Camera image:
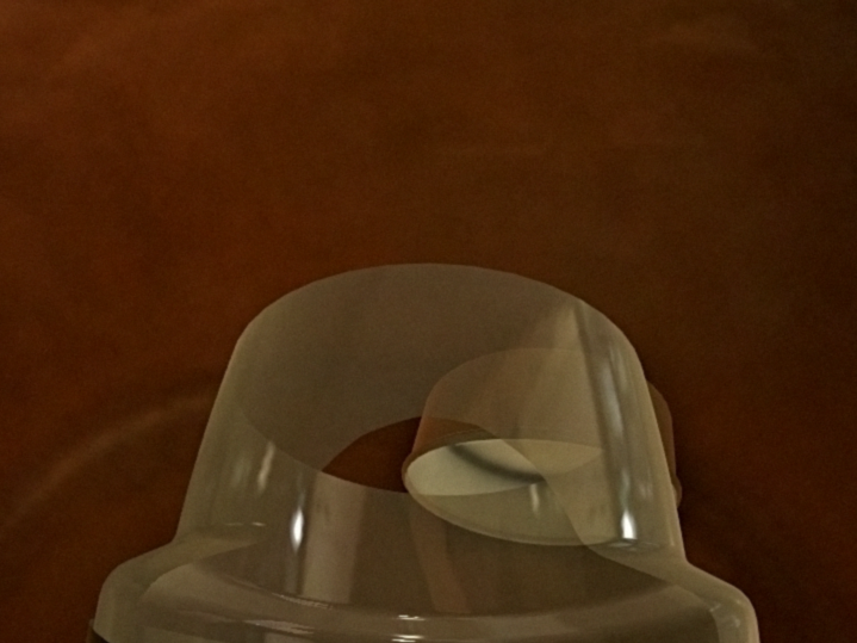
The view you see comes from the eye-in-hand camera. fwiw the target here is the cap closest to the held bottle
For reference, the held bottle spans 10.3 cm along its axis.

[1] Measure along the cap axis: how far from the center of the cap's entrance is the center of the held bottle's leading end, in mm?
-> 4.8 mm

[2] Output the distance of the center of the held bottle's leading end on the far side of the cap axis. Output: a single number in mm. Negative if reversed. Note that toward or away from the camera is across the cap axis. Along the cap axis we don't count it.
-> -27.1

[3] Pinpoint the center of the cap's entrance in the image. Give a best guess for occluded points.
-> (539, 504)

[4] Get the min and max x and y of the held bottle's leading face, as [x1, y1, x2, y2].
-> [230, 264, 643, 495]

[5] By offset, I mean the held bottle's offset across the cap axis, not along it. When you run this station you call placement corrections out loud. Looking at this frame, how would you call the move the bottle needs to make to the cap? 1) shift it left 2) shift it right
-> 2

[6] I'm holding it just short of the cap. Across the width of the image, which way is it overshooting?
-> To the left.

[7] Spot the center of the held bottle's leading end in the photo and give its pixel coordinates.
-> (435, 424)

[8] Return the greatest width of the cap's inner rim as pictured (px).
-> 270 px

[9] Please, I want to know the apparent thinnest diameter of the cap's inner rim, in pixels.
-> 105 px

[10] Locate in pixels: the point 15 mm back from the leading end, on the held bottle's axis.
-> (428, 600)

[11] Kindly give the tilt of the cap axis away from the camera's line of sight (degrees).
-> 69°

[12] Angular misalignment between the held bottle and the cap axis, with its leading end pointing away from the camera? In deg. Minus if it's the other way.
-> -2

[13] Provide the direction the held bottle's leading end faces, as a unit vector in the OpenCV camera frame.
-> [0.02, -0.77, 0.64]
